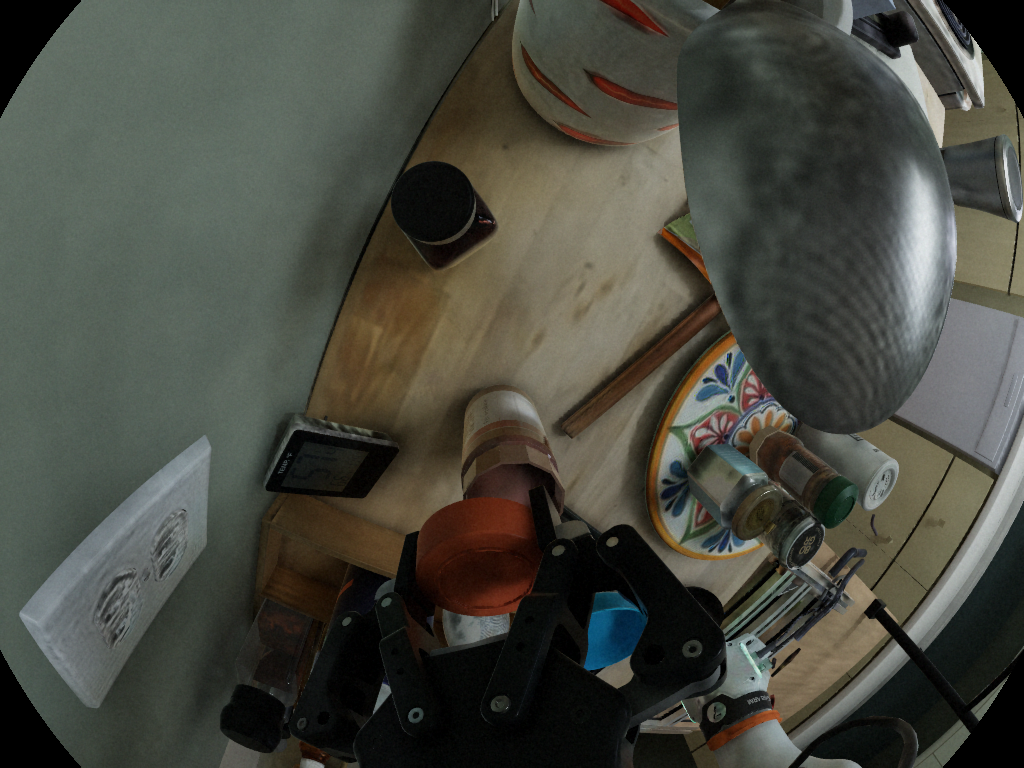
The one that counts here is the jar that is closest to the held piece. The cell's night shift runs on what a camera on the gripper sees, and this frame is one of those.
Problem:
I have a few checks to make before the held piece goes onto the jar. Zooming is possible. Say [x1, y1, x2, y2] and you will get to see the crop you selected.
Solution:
[360, 290, 670, 600]
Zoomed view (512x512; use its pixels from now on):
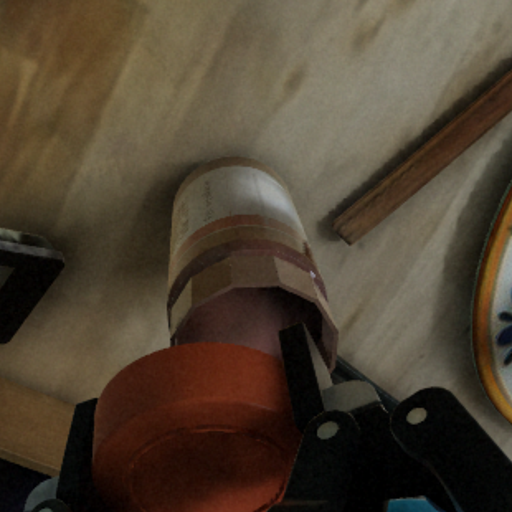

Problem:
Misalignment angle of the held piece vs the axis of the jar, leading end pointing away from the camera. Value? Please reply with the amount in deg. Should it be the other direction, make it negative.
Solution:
-5

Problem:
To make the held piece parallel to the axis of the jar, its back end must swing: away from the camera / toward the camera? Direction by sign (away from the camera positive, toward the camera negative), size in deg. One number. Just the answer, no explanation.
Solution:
-5

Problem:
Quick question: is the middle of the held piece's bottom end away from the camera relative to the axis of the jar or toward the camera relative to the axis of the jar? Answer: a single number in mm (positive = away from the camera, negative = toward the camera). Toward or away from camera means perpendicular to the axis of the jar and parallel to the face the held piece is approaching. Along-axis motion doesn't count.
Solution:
1.3

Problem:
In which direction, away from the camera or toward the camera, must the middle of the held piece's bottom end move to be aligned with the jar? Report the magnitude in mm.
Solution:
1.3 mm toward

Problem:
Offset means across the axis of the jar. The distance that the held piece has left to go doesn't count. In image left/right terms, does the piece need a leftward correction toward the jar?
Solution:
No

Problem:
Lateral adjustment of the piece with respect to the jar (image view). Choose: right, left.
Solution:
Right
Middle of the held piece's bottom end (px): (204, 423)
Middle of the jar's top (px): (255, 354)
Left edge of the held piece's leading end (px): (96, 431)
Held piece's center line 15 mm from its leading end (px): (207, 465)
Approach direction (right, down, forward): [-0.09, -0.31, 0.95]
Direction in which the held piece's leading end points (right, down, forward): [-0.11, -0.39, 0.92]
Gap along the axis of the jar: 27.3 mm
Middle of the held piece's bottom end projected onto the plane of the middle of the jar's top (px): (201, 363)
